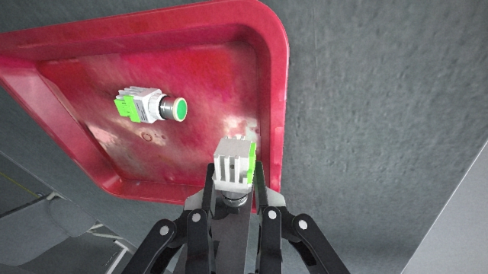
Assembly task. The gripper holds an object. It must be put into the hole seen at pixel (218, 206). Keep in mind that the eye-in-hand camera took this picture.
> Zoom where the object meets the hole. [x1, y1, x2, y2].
[190, 120, 320, 250]
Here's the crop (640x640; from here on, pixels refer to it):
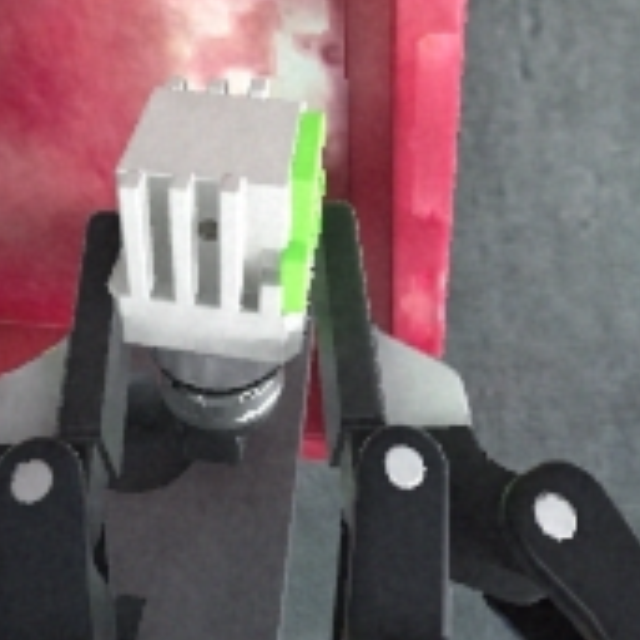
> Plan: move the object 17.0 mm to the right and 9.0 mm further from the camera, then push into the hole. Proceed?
No. That move goes the wrong way. Swing the object's rear end 2 deg nearer to the camera, pivoting on its leading end. Move the object 17.0 mm to the left and 9.0 mm further from the camera. Then push it straight in.
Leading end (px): [221, 415]
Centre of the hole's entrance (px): [141, 428]
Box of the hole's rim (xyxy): [76, 371, 205, 493]
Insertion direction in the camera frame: [-0.03, 0.82, 0.57]
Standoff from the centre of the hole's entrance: 16.1 mm
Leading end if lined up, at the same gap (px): [136, 385]
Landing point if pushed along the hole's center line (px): [221, 458]
